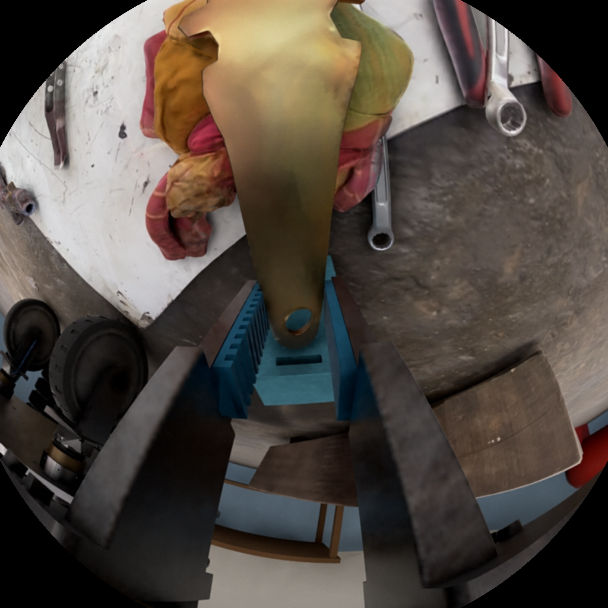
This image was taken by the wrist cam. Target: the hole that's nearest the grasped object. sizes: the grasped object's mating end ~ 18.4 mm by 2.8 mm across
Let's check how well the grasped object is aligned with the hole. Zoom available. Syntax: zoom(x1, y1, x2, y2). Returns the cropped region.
zoom(160, 200, 380, 420)
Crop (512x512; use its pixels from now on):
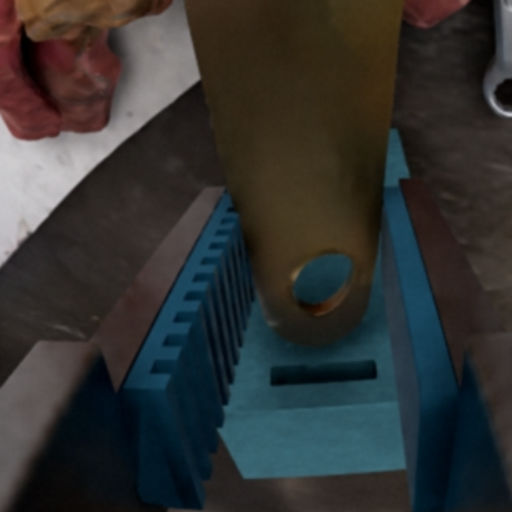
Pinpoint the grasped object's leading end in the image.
(319, 342)
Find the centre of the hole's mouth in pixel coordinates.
(323, 373)
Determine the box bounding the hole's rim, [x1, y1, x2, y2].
[270, 359, 377, 386]
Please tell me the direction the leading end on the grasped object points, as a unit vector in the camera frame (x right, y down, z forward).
[0.04, 0.71, 0.70]
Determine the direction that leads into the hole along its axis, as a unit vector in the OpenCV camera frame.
[0.05, 0.71, 0.70]
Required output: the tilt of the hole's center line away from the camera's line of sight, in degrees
32.1
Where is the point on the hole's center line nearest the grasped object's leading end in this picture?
(322, 365)
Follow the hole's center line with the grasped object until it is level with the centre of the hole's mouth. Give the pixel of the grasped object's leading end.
(320, 350)
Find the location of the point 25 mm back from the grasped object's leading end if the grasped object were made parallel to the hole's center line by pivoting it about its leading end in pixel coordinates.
(307, 248)
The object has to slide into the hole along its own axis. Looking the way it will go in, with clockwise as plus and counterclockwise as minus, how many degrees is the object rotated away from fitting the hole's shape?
-5.6°
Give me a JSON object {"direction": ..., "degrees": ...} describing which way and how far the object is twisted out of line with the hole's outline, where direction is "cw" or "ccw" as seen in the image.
{"direction": "ccw", "degrees": 5.6}
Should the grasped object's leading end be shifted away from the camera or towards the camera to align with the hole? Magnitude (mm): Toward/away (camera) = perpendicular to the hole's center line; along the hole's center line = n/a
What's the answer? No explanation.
5 mm towards
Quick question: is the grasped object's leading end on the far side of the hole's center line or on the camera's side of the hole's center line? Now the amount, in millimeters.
5 mm to the far side
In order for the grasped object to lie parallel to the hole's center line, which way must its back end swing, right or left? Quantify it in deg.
0.9° left
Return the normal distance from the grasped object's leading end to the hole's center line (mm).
5
